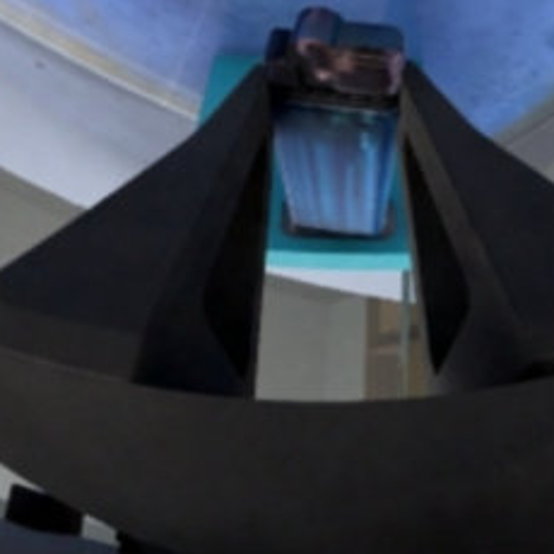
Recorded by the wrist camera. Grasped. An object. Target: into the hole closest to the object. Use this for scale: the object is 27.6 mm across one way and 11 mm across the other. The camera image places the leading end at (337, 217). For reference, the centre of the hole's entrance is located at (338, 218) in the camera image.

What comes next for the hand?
Turn the object 7 deg counterclockwise, as seen from its tail end. Then slide it straight in.
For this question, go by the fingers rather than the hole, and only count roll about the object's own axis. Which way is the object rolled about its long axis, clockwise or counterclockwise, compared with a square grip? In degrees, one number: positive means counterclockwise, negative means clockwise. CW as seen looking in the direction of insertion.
-10
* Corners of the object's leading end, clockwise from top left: (296, 196), (384, 208), (380, 237), (290, 225)
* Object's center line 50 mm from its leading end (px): (335, 132)
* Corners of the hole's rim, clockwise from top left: (292, 199), (385, 201), (386, 236), (289, 233)
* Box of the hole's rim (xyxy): [289, 199, 386, 236]
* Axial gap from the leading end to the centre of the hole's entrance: 1.3 mm
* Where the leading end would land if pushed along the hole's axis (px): (337, 219)
